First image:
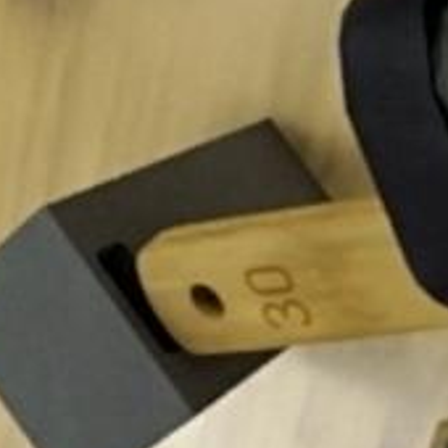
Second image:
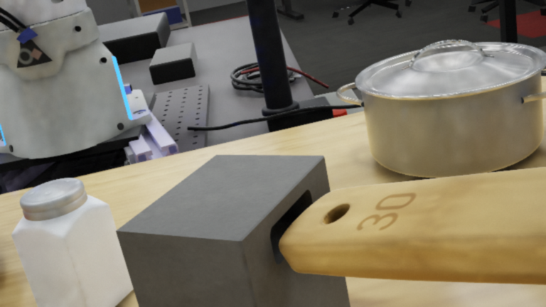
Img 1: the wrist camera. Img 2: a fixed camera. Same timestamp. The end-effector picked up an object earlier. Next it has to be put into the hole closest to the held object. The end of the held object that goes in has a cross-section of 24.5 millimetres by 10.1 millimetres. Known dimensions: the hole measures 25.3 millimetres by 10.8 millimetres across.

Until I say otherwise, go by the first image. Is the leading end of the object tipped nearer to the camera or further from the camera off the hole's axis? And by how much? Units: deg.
19 degrees further
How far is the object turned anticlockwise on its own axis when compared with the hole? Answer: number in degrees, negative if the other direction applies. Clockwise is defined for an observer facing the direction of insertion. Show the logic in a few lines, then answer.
Across its leading end, its midline runs from (143, 261) to (180, 328)
Matched to the hole, that would run from (149, 257) to (175, 331)
So it's rolled about 11° anticlockwise
Answer: 11
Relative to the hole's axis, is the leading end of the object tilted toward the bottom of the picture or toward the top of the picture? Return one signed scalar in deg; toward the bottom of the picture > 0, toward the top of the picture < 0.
-20
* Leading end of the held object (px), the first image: (162, 294)
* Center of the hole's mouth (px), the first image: (143, 297)
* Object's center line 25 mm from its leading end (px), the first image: (252, 282)
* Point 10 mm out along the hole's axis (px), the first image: (177, 271)
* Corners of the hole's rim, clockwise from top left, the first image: (92, 252), (121, 239), (194, 341), (167, 358)
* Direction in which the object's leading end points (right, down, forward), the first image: [-0.69, 0.21, 0.69]
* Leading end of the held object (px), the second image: (303, 230)
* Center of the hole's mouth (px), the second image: (293, 225)
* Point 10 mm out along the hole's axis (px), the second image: (327, 227)
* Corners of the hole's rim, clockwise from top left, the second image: (309, 186), (315, 221), (276, 268), (268, 230)
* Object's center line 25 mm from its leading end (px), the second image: (368, 230)
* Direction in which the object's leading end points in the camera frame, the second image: [-0.56, 0.10, 0.82]
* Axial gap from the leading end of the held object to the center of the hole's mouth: 3.8 mm
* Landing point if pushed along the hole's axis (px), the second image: (291, 229)
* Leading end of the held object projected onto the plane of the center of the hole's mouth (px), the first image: (149, 304)
